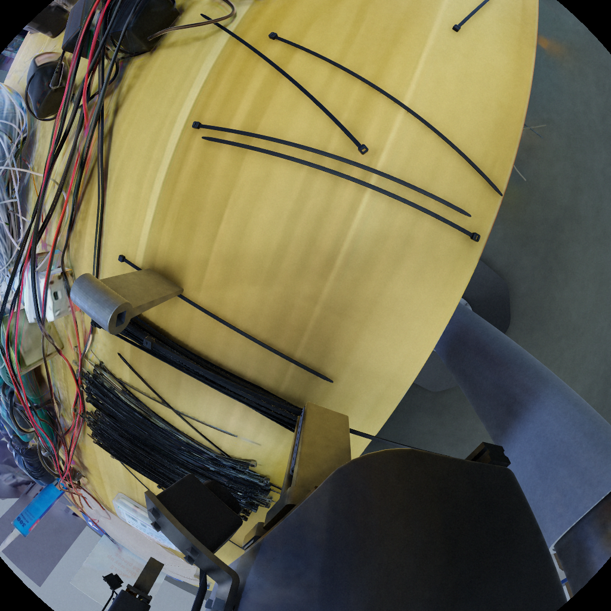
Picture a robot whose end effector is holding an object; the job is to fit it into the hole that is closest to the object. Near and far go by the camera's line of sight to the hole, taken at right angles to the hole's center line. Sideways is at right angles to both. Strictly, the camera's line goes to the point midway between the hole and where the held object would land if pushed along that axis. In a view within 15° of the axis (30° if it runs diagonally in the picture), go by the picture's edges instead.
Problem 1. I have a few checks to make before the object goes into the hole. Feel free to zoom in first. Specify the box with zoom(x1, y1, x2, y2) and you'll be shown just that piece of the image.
zoom(90, 280, 190, 380)
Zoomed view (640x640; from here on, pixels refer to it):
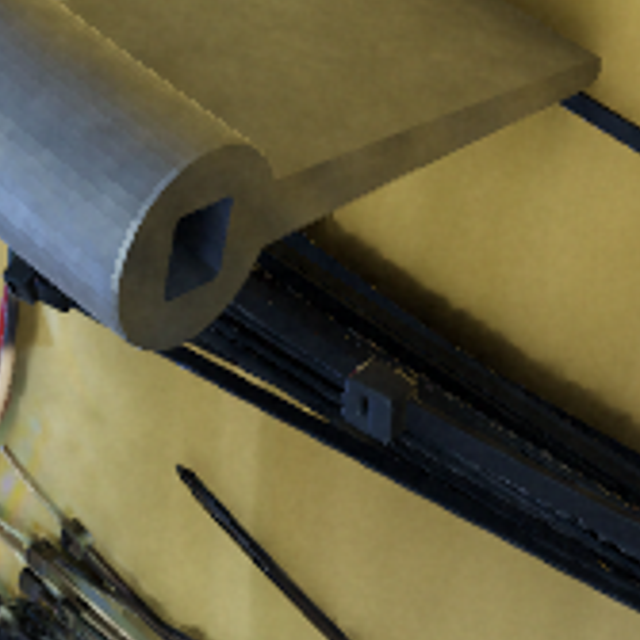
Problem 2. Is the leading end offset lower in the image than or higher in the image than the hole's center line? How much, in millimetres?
2 mm lower
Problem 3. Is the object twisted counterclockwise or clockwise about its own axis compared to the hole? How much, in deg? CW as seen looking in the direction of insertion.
Unclear from this view: probably between 11° clockwise and 19° counterclockwise. I'd look again from closer, or from another side.
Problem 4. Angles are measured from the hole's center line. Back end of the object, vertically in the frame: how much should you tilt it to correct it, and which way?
5°, down
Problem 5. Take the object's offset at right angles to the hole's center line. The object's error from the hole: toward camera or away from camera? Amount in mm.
Away from camera, 5 mm.
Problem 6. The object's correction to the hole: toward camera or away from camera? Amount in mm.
Toward camera, 5 mm.
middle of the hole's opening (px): [198, 248]
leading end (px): [354, 387]
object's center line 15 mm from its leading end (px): [495, 465]
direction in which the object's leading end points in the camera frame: [-0.92, -0.40, -0.03]
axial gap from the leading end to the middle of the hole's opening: 18 mm
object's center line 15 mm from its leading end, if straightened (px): [489, 478]
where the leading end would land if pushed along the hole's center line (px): [211, 284]
